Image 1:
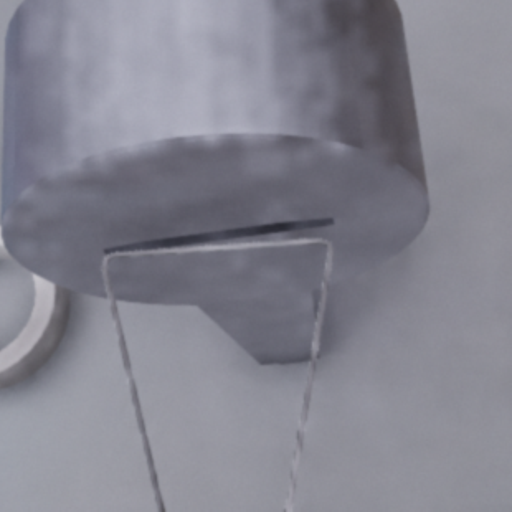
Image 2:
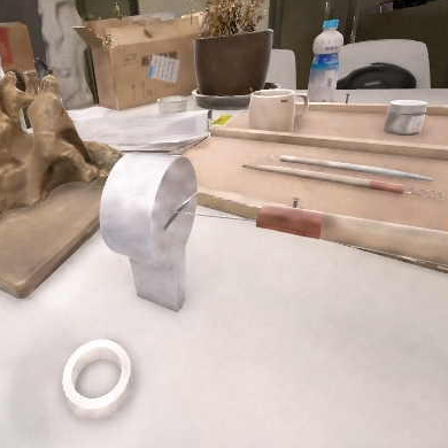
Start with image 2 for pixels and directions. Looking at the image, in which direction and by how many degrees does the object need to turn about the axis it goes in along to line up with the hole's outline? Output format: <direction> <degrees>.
counterclockwise 8

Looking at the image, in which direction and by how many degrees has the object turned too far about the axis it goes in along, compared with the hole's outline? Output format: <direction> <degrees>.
clockwise 8

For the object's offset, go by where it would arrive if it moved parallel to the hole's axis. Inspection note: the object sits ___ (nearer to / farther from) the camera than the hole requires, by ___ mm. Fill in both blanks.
Nearer to, 3.7 mm

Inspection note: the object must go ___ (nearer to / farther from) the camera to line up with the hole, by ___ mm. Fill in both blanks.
Farther from, 3.7 mm

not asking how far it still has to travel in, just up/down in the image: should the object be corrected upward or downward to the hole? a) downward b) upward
a

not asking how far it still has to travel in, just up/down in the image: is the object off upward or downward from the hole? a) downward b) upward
b
